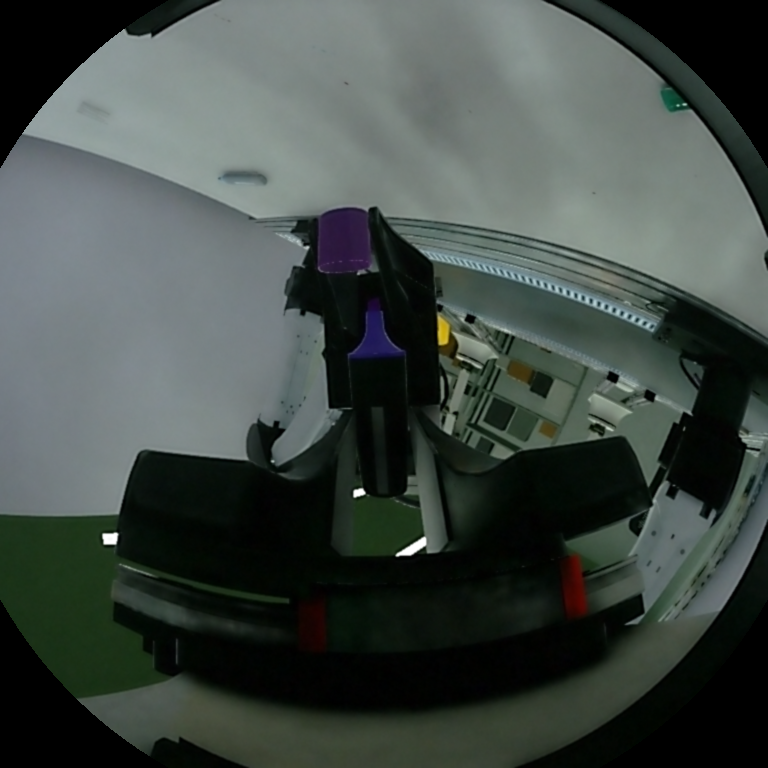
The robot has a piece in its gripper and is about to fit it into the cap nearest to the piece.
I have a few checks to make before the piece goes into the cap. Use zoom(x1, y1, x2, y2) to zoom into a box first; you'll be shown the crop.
zoom(280, 240, 450, 410)
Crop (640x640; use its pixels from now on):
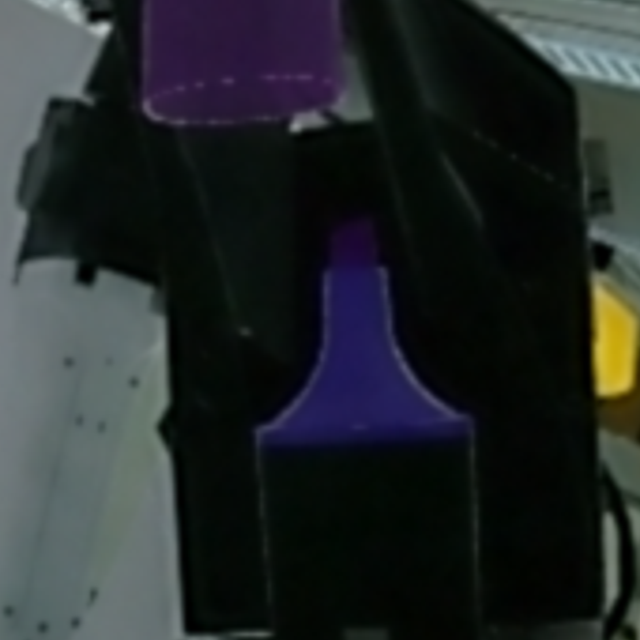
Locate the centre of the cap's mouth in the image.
[243, 100]
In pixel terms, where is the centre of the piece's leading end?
[352, 217]
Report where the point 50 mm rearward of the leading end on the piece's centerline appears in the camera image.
[375, 607]
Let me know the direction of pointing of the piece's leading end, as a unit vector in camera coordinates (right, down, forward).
[-0.05, -0.98, -0.17]
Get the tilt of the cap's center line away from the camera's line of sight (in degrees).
69°
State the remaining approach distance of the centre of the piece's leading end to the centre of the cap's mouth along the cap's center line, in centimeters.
1.79 cm
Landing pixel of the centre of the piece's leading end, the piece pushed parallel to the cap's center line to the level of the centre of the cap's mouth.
[346, 86]
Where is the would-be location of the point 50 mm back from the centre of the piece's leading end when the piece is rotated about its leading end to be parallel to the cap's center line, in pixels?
[372, 616]
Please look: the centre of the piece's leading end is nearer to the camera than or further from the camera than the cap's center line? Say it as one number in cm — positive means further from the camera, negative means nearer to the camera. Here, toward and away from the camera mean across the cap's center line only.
-0.37
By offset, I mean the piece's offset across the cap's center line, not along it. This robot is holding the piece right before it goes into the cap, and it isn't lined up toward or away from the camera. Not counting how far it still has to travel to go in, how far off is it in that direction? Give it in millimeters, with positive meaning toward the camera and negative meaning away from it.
+3.7 mm
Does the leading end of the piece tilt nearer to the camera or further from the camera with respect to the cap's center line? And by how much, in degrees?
Nearer, 8°
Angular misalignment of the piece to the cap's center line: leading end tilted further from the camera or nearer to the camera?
Nearer
